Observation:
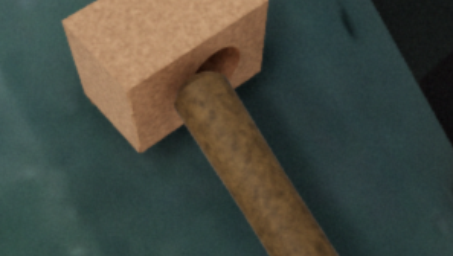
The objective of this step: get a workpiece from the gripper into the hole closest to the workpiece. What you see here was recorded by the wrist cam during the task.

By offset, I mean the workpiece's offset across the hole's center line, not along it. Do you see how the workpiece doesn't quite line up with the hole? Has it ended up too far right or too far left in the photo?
It's ended up too far left.
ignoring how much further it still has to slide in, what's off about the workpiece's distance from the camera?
it's too close
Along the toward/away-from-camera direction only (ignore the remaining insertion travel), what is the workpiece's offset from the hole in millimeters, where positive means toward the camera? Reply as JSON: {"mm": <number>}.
{"mm": 10.2}
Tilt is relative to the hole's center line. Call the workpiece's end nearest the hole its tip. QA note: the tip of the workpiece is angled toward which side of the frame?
Right
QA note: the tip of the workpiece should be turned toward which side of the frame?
Left
